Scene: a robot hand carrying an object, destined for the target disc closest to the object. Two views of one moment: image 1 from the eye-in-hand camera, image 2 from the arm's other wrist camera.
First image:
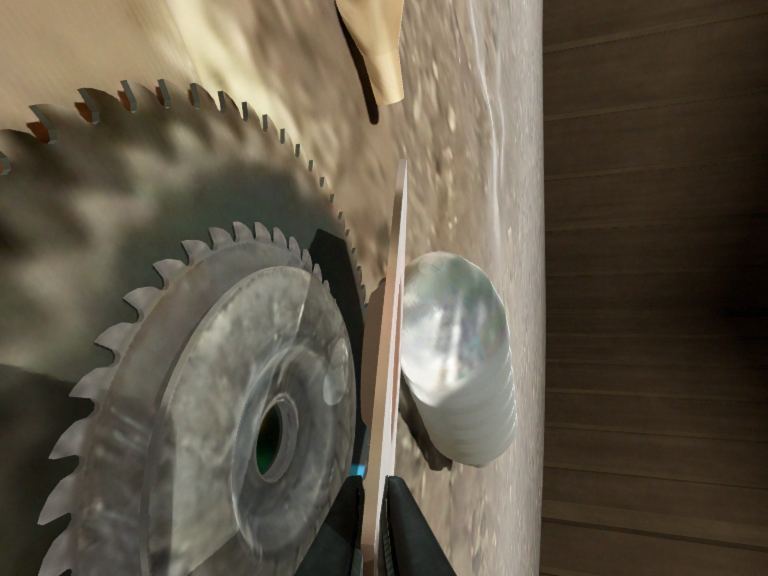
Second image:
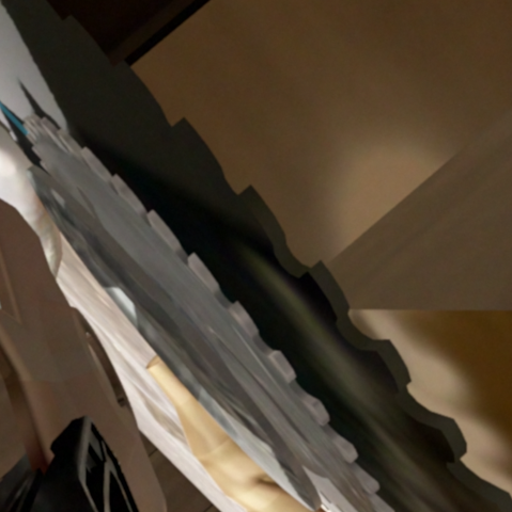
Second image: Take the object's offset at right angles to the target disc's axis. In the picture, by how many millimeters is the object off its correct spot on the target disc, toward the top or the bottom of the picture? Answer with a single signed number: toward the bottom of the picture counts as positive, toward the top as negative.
-6.4 mm
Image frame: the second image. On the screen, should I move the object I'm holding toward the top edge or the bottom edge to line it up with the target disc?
bottom
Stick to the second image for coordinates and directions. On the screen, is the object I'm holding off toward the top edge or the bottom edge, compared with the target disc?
top
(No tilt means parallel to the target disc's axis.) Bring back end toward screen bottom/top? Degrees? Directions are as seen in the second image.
Toward screen bottom, 14°
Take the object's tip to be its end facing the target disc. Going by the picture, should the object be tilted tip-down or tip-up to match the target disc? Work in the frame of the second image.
tip-up
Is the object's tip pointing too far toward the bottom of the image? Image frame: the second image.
Yes
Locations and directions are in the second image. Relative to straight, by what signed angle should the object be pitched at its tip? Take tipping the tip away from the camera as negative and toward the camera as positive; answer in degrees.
-6°
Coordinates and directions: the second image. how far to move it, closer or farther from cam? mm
closer, 27.3 mm
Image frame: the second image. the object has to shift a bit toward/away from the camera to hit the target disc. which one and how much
toward, 27.3 mm
